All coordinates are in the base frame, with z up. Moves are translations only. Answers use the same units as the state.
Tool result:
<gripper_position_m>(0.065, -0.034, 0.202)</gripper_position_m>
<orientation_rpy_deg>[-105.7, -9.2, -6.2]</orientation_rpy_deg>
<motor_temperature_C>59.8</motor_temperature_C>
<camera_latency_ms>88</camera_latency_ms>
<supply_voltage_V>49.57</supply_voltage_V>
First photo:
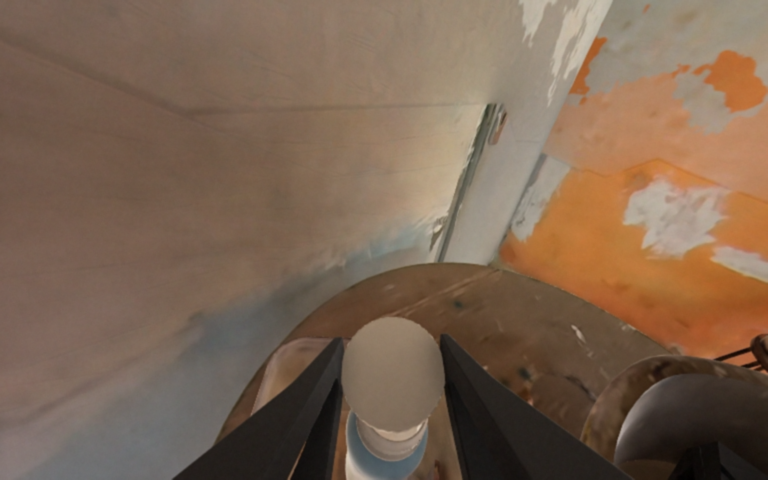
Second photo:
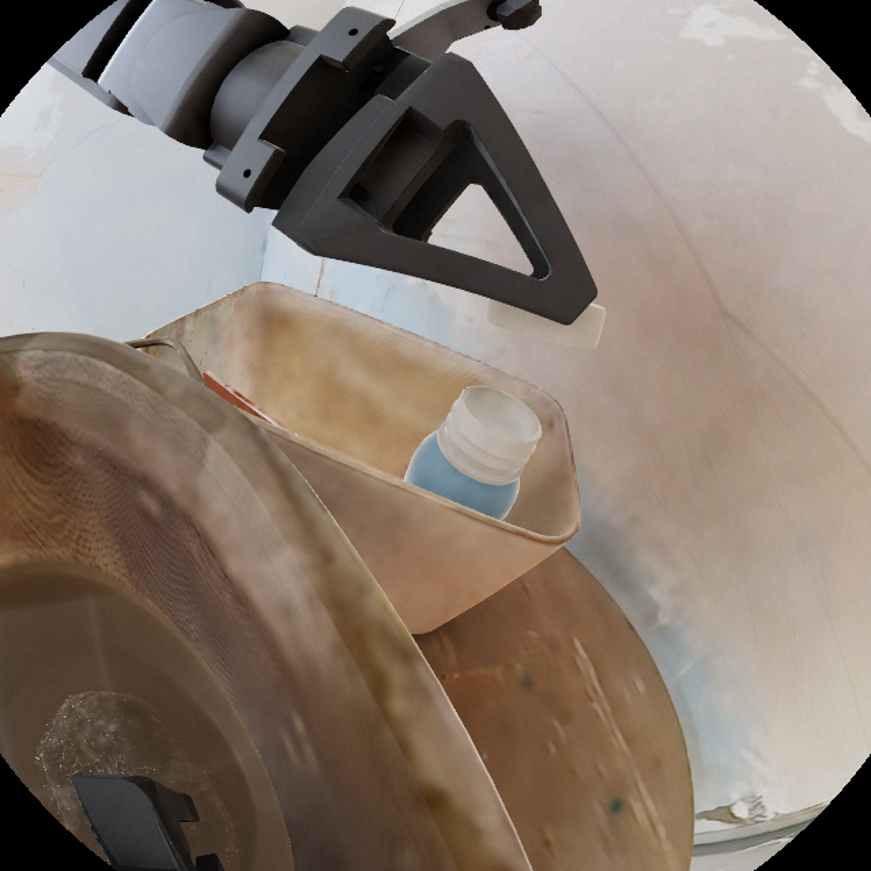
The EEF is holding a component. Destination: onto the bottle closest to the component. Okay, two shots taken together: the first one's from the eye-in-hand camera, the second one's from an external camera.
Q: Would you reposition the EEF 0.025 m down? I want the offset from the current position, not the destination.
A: (0.000, 0.000, -0.025)

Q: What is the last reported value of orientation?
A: [-105.7, -9.2, -6.2]
